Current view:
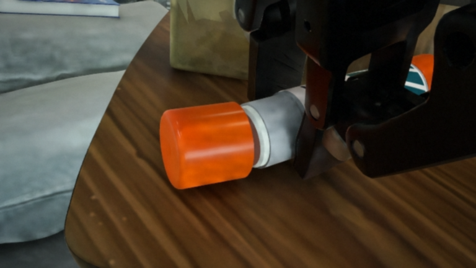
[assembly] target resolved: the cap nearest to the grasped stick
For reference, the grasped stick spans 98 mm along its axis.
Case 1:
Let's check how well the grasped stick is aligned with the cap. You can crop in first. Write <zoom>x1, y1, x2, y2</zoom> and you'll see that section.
<zoom>200, 70, 330, 200</zoom>
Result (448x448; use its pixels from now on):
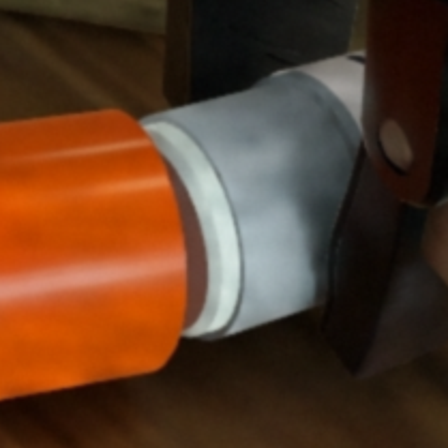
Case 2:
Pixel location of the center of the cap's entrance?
(129, 240)
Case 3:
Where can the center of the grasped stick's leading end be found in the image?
(152, 236)
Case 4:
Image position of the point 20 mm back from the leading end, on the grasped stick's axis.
(308, 189)
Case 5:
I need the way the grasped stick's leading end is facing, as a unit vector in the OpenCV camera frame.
[-0.86, 0.25, -0.44]
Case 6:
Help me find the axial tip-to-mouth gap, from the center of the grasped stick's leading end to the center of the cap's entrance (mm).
2.6 mm
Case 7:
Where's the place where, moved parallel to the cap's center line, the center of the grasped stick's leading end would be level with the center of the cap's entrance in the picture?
(130, 239)
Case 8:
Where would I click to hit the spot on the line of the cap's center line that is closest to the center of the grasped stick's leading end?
(152, 236)
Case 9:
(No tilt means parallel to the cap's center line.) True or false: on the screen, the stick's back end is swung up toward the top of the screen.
True
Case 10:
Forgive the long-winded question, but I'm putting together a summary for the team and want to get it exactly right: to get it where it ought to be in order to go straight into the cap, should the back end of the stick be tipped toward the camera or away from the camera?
Toward
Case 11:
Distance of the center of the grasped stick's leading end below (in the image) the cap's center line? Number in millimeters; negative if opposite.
0.0
